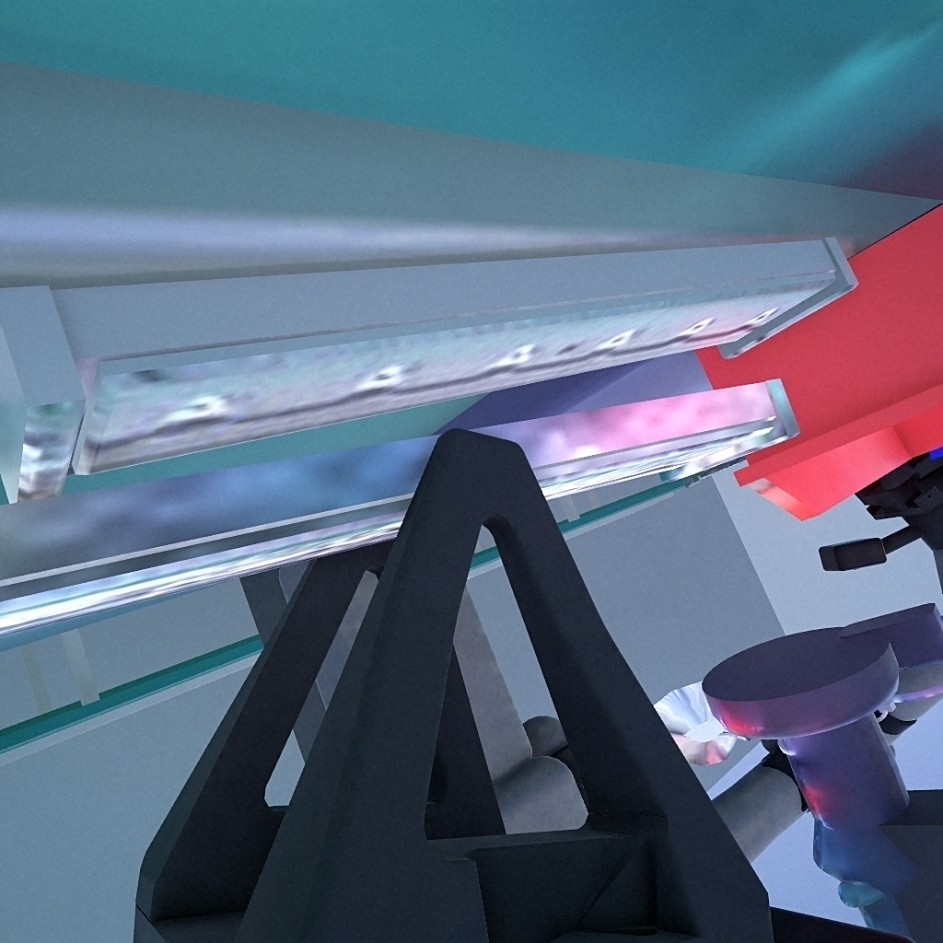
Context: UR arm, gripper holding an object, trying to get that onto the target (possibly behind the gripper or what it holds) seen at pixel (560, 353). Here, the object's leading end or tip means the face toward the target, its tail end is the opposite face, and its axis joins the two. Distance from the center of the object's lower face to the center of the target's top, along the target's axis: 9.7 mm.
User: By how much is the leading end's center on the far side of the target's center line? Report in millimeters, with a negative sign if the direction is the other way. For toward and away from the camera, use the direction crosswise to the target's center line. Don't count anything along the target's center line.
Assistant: -6.8
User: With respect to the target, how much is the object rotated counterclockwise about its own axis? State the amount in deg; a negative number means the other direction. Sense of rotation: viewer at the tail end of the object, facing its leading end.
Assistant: 1
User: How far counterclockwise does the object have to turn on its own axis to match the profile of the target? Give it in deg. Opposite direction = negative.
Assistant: -1
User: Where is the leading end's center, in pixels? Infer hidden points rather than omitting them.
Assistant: x=410, y=463
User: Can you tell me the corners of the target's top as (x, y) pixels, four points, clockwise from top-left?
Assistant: x=103, y=381, x=839, y=280, x=734, y=342, x=74, y=481
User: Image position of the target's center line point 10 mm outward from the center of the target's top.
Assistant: x=581, y=400
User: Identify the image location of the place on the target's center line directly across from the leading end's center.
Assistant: x=580, y=398
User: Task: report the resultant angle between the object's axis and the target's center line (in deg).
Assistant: 5
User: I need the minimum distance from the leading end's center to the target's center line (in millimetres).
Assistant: 35.0
